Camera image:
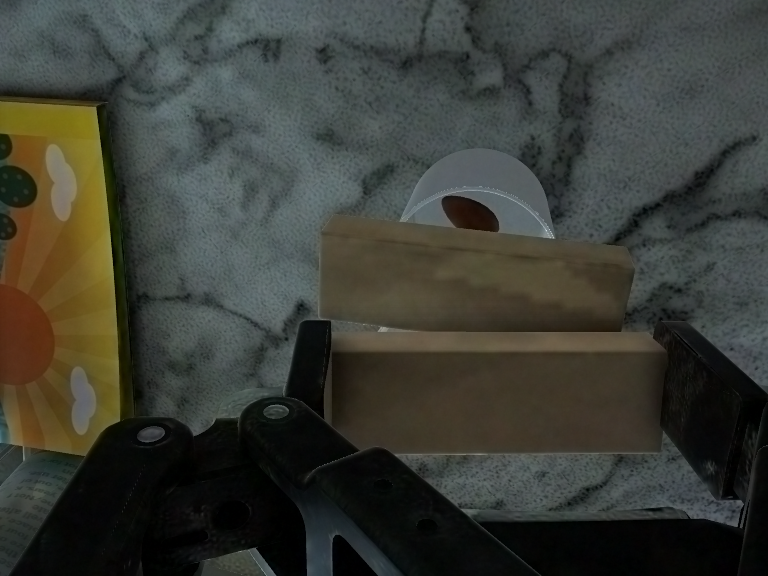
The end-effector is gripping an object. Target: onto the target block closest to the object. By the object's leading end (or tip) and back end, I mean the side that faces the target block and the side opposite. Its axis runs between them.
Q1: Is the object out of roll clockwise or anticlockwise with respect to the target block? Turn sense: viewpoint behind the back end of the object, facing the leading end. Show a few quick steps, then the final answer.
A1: Across its leading end, its midline runs from [325, 380] to [642, 379]
Matched to the target block, that would run from [325, 370] to [641, 389]
So it's rolled about 4° anticlockwise
Final answer: anticlockwise
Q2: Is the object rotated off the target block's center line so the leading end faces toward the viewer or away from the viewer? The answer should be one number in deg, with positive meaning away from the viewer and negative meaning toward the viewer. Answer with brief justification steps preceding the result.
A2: Leading end at [485, 380]
10 mm back along its center line: [493, 397]
If it were straight, that would be at [484, 403]
The difference has a component of 6.7 px toward the viewer
At about 3.81 px/mm, that's 6.7 / 3.81 = 1.8 mm
Its back end leans asin(1.8 / 10) = 10° that way, so its leading end points away from the viewer
Final answer: 10
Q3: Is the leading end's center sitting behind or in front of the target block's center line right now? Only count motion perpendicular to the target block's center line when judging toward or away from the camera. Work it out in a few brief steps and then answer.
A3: Leading end at [485, 380], target block at [468, 295]
Gap along the axis ≈ 13.2 mm
Pushed straight on, it lands at [487, 352]
Its miss has a component of 55.1 px away from the viewer
Scale that way ≈ 3.59 px/mm
Offset = 55.1 / 3.59 = 15.3 mm
Final answer: behind
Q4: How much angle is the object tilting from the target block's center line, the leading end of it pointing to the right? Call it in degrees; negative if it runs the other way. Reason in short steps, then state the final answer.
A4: Leading end at [485, 380]
10 mm back along its center line: [493, 397]
If it were straight, that would be at [484, 403]
The difference has a component of 8.8 px to the right
At about 4.55 px/mm, that's 8.8 / 4.55 = 1.9 mm
Its back end leans asin(1.9 / 10) = 11° that way, so its leading end points to the left
Final answer: -11
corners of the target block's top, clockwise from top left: [318, 229], [638, 268], [616, 360], [315, 319]
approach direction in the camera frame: [0.16, -0.41, 0.90]
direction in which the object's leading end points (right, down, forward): [-0.04, -0.25, 0.97]
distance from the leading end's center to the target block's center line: 16.5 mm
